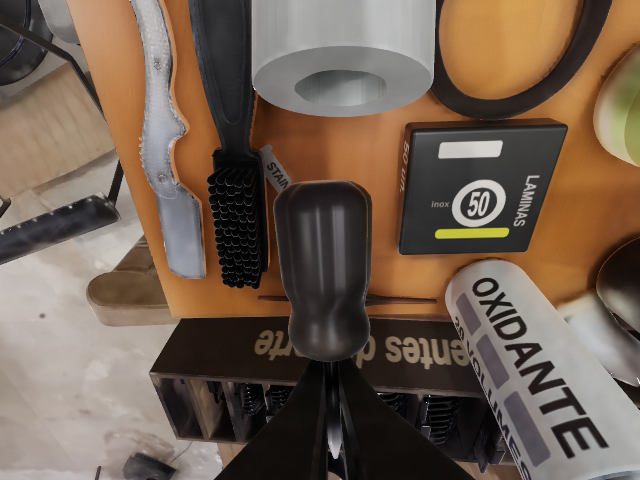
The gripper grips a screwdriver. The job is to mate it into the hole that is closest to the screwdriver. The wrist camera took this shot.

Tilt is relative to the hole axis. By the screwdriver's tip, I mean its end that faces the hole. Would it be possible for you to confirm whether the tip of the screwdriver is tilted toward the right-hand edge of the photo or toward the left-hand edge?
It is tilted toward the left-hand edge.
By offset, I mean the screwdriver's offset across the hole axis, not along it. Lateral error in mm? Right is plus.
-4.9 mm
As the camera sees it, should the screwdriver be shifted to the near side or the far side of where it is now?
the far side
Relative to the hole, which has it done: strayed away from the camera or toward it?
toward
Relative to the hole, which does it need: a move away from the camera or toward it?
away
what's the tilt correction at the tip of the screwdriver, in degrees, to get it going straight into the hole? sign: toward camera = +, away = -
-10°
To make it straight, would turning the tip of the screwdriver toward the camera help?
No
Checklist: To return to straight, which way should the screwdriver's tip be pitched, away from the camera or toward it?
The tip should be pitched 10° away from the camera.
